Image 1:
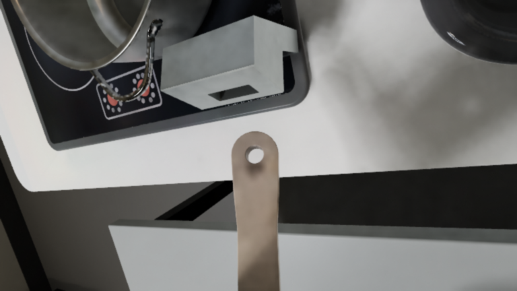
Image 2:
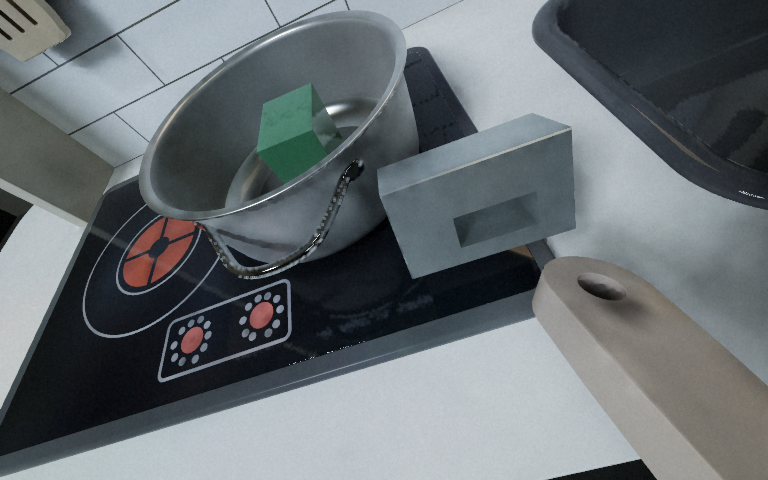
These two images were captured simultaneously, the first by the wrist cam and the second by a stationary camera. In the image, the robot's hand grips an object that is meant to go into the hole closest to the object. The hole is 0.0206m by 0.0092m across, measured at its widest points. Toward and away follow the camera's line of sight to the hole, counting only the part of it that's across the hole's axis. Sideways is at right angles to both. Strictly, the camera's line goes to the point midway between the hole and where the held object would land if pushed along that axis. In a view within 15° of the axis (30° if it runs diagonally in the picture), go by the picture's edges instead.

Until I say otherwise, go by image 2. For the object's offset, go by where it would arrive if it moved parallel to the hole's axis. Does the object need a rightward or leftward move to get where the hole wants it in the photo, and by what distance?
Leftward, 4.2 mm
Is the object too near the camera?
No
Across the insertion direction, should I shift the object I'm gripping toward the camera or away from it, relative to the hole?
I should shift it toward the camera.
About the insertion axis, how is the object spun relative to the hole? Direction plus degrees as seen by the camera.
CW 21°
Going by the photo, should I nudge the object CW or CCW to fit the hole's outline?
Nudge it 21° CCW.
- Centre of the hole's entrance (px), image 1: (233, 93)
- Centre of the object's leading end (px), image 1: (255, 133)
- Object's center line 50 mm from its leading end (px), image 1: (258, 259)
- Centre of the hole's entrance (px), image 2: (496, 220)
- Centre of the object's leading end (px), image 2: (564, 271)
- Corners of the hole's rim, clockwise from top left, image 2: (452, 218), (536, 190), (540, 223), (460, 248)
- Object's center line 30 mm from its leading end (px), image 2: (692, 411)
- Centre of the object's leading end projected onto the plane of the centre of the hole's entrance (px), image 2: (528, 231)
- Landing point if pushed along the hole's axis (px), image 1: (254, 94)
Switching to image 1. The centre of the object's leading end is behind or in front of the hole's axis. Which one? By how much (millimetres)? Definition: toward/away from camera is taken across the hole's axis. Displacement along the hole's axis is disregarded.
Behind, 1.5 mm
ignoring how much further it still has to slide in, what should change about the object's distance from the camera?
make it closer
